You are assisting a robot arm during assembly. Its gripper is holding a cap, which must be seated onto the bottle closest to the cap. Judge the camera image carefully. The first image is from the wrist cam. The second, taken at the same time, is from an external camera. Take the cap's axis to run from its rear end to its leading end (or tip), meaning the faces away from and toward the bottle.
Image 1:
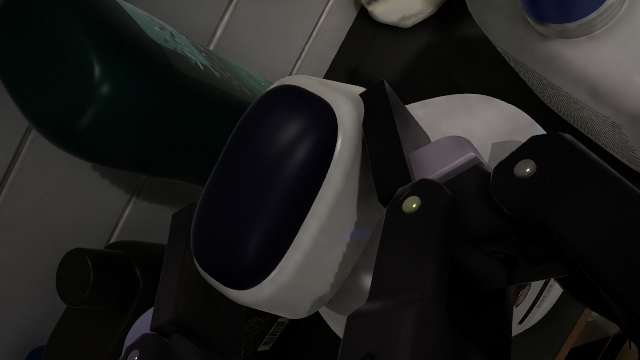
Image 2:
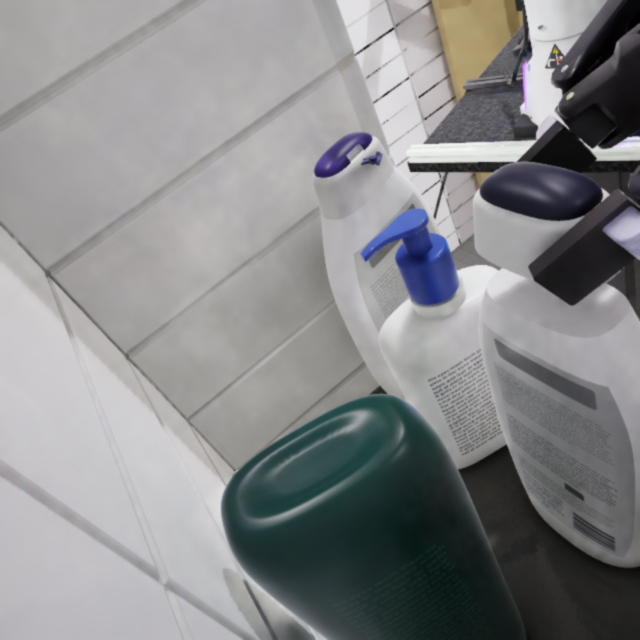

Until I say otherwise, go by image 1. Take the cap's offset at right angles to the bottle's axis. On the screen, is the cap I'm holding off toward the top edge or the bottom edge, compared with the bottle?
bottom
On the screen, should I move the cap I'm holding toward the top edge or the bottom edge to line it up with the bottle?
top
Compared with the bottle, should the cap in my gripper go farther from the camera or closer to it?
It should go closer to the camera.
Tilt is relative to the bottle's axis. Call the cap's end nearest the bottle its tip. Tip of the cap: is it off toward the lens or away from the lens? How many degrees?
Away from the lens, 2°
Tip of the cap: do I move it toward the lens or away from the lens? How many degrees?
Toward the lens, 2°
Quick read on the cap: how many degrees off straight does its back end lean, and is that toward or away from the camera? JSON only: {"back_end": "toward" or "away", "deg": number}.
{"back_end": "toward", "deg": 2}
